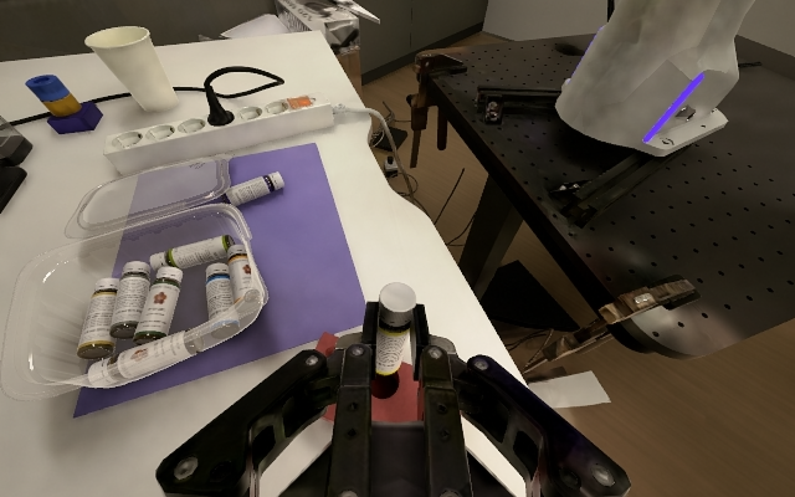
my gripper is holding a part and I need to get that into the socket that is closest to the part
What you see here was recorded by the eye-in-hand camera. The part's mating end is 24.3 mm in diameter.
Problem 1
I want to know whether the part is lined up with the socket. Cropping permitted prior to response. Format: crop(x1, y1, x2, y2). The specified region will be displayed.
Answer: crop(310, 250, 460, 400)
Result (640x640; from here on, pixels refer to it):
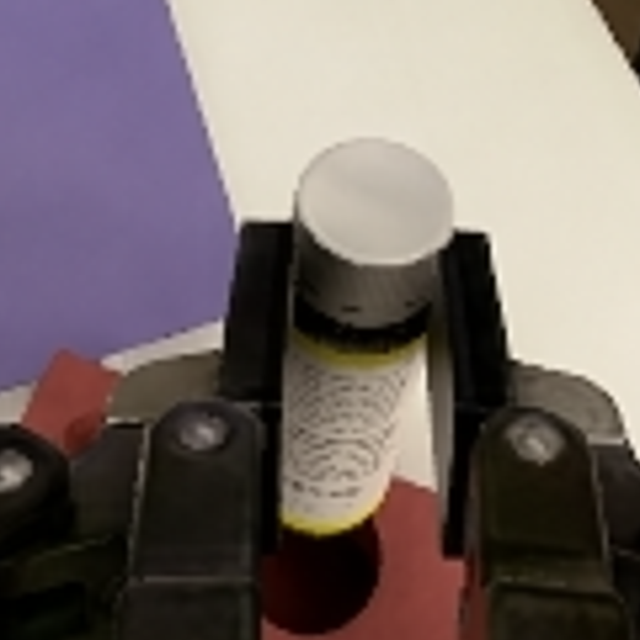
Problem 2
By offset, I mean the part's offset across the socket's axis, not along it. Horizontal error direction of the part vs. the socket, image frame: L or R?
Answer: R
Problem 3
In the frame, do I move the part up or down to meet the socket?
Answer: down
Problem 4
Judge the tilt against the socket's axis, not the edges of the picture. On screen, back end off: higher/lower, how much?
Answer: Higher, 9°
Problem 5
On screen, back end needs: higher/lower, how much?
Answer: Lower, 9°
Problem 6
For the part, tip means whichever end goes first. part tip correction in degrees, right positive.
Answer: 6
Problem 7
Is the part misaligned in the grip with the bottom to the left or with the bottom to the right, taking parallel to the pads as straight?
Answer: Left
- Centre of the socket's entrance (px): (311, 557)
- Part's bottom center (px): (319, 471)
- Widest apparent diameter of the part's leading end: 137 px
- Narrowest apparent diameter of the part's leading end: 130 px
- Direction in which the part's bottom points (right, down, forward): [-0.12, 0.72, 0.69]
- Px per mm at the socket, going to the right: 5.5
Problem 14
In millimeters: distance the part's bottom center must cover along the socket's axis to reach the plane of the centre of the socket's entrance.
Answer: Hard to tell when looking along the axis: roughly 6 to 32 mm. A look from the side would help.
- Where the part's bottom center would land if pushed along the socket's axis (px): (320, 502)
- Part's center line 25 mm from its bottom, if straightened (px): (317, 425)
